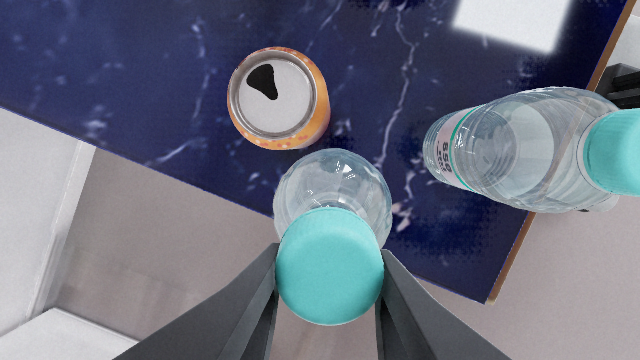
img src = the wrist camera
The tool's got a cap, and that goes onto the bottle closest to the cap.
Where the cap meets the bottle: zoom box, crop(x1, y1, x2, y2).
crop(210, 150, 420, 360)
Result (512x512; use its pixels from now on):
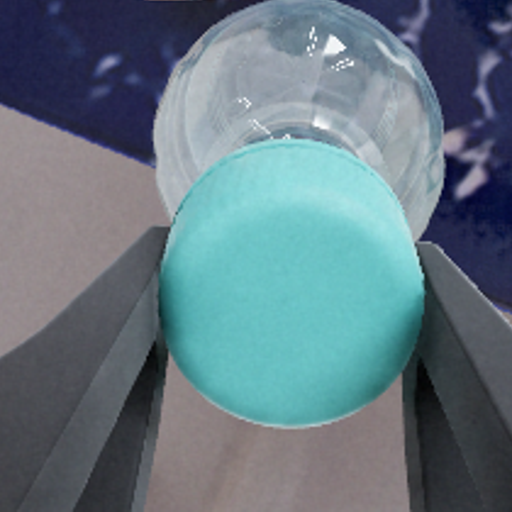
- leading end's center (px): [289, 254]
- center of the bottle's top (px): [294, 200]
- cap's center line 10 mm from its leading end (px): [290, 288]
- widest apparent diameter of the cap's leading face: 242 px
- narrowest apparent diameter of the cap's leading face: 225 px
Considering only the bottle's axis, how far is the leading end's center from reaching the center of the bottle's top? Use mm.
Hard to tell from nearly end-on: about 25 to 41 mm. A look from the side would settle it.
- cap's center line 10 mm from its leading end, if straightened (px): [287, 279]
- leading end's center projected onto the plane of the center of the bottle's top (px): [294, 200]
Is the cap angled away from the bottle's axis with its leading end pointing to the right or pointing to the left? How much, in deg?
2° left
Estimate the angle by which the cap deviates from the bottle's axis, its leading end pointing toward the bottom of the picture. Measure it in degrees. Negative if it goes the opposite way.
-7
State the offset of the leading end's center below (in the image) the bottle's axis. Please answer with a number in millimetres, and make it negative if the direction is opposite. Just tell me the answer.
0.0
